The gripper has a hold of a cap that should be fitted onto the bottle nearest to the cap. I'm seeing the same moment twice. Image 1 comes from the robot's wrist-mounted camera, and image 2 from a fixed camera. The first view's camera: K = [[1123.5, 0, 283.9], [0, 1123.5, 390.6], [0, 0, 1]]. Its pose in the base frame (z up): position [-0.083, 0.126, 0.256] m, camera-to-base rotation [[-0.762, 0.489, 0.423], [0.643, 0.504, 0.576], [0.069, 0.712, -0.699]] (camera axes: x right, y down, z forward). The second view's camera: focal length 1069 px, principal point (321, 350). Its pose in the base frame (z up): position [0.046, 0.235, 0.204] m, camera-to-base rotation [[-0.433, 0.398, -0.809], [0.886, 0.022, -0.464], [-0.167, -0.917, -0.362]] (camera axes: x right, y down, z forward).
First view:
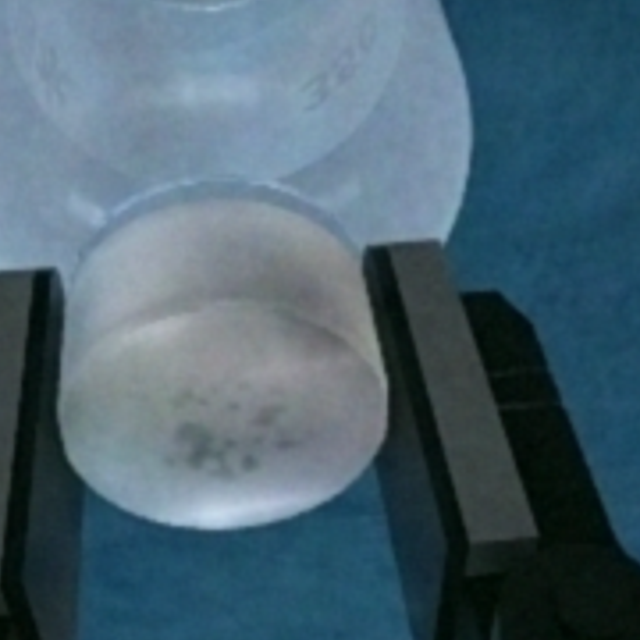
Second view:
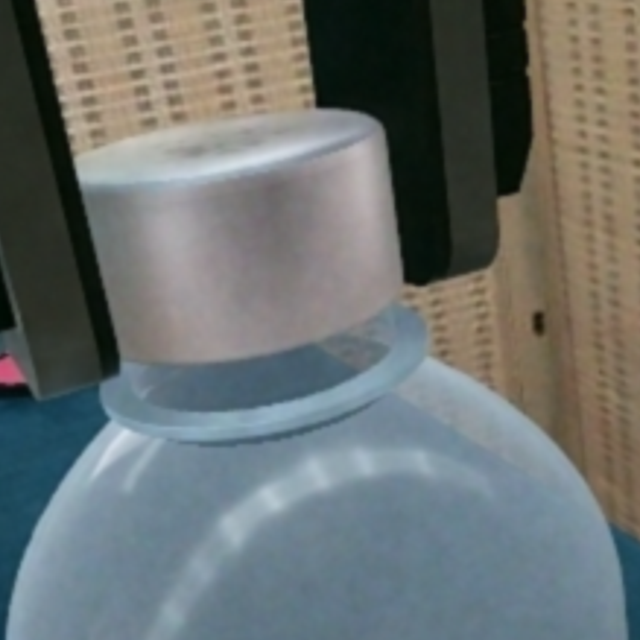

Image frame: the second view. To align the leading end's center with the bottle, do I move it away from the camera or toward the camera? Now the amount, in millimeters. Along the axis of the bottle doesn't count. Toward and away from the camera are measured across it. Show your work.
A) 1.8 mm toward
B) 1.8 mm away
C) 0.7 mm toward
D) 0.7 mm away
The second view: leading end at (243, 301), bottle at (263, 351)
The first view: leading end at (218, 320), bottle at (220, 305)
Let g be the gap along the axis, d the offset away from the second view's camera, and s the offset to the right in the second view
s ≈ -0.8 mm
In the second view it looks 4.9 mm out along the axis: 0.94 g + 0.35 d = 4.9
In the first view it looks 1.5 mm out along the axis: 0.66 g - 0.72 d + 0.21 s = 1.5
Solving: g = 4.5 mm, d = 1.8 mm
So: A
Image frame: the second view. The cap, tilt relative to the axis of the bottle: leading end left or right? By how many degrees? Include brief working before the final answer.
Leading end at (243, 301)
10 mm back along its center line: (224, 197)
If it were straight, that would be at (222, 198)
The difference has a component of 2.2 px right
At about 11.13 px/mm, that's 2.2 / 11.13 = 0.2 mm
Its back end leans asin(0.2 / 10) = 1° that way, so its leading end points left
So: Left, 1°
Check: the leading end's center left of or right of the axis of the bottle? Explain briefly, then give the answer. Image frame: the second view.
Leading end at (243, 301), bottle at (263, 351)
Gap along the axis ≈ 4.6 mm
Pushed straight on, it lands at (253, 346)
Its miss has a component of 8.9 px left
Scale that way ≈ 10.64 px/mm
Offset = 8.9 / 10.64 = 0.8 mm
So: Left
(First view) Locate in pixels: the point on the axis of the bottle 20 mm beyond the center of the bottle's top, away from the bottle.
(227, 450)
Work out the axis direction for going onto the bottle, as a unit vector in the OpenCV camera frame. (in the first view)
[-0.07, -0.71, 0.70]
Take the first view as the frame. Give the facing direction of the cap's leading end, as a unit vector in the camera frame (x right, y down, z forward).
[-0.09, -0.72, 0.69]
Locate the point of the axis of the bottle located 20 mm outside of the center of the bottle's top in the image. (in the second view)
(220, 139)
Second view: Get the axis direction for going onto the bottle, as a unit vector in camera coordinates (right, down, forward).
[0.17, 0.92, 0.36]
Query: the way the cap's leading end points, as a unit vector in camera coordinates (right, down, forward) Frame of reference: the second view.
[0.15, 0.92, 0.36]
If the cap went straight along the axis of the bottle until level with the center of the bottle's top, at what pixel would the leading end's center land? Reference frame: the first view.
(217, 290)
